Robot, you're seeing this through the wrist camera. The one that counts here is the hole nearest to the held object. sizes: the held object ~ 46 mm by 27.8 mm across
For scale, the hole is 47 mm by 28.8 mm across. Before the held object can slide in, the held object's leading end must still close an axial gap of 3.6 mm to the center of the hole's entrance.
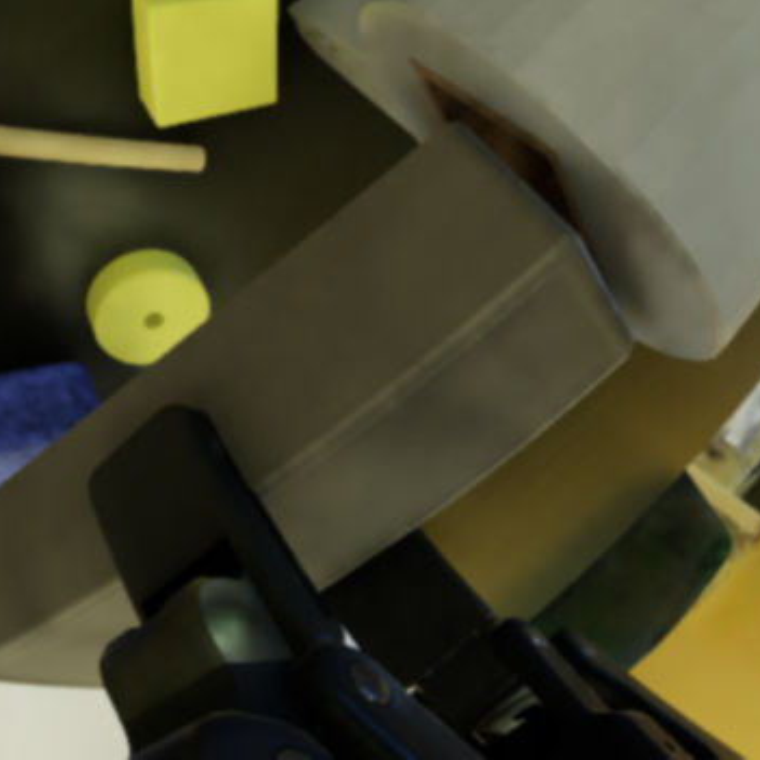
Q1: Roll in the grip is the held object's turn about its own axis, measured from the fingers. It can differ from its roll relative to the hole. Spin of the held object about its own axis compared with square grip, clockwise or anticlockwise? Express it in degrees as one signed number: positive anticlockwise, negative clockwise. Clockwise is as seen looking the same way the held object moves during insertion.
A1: 1

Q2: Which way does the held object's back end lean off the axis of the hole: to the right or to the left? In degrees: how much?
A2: 4° left

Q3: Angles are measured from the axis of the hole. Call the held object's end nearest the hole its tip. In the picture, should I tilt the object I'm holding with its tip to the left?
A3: Yes

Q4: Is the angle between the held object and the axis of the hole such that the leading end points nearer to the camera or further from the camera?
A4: Nearer

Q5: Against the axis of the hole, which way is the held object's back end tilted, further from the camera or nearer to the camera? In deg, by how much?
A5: 7° further

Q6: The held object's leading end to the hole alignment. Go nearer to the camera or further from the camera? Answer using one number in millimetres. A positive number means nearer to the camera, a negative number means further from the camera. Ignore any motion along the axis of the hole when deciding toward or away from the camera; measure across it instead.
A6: -10.1

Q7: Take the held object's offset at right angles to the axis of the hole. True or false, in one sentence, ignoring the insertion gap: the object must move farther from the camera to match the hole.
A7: True, it must move farther from the camera.

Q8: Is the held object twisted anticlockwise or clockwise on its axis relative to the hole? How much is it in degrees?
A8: 0°

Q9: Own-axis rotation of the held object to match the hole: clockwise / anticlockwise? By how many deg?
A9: 0°

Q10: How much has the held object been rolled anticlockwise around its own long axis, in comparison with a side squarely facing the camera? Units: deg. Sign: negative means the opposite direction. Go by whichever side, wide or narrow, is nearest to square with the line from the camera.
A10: 30

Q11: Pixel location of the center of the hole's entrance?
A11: (522, 199)

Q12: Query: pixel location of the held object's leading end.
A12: (557, 243)

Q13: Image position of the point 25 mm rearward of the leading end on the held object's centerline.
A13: (432, 349)

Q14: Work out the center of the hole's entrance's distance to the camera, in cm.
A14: 11.5 cm

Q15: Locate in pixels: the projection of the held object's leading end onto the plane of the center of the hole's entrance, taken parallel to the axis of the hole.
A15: (573, 227)
